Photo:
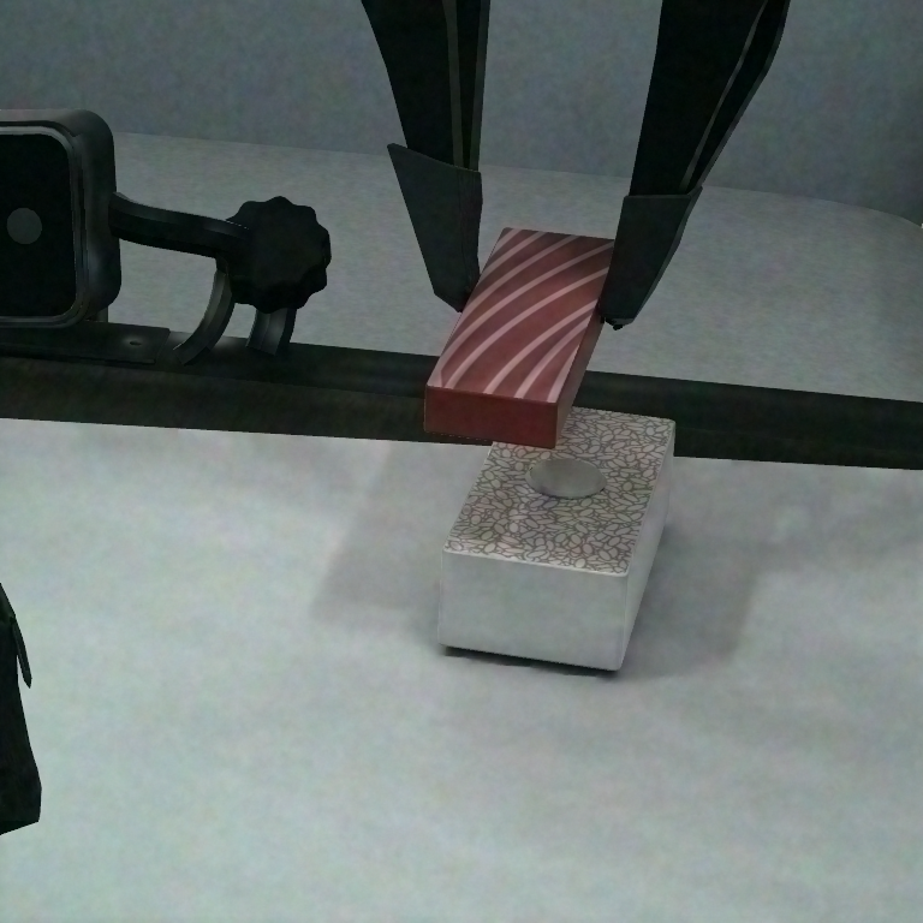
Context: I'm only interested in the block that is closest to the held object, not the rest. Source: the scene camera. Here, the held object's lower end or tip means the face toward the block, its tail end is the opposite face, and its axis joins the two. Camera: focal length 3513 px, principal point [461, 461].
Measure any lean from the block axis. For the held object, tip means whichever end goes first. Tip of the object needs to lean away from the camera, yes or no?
No
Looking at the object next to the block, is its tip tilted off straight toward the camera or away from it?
Its tip is tilted off away from the camera.
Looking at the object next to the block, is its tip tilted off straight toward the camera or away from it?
Its tip is tilted off away from the camera.
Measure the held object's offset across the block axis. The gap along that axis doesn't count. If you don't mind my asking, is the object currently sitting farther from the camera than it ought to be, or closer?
closer
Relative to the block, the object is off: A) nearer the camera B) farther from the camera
A
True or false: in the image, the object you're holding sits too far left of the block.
True
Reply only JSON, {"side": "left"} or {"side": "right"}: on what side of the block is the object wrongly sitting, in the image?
{"side": "left"}
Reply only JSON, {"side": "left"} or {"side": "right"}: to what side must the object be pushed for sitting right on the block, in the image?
{"side": "right"}
